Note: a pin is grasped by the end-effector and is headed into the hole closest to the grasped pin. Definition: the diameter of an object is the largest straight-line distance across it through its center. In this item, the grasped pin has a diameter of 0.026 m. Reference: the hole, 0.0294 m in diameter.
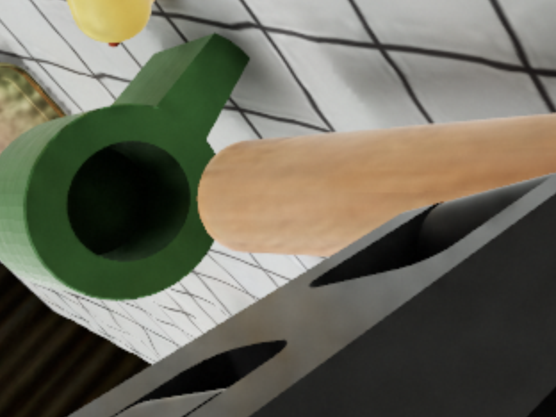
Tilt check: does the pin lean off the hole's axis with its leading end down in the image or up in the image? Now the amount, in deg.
0 degrees

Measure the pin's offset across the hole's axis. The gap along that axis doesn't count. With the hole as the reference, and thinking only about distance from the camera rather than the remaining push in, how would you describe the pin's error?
Further from the camera than the target

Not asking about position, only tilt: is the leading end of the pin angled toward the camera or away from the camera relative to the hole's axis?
Toward

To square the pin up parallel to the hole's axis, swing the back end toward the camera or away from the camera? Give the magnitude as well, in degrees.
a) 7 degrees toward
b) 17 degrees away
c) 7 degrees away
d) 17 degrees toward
a
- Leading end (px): [247, 195]
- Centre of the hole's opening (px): [130, 200]
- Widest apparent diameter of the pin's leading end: 113 px
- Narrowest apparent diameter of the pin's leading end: 101 px
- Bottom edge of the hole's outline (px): [127, 261]
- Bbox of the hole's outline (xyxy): [67, 141, 189, 261]
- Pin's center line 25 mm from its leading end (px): [304, 194]
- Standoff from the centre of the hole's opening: 31.1 mm
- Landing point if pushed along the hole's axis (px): [200, 196]
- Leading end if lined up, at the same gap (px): [172, 200]
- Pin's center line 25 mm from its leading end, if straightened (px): [292, 195]
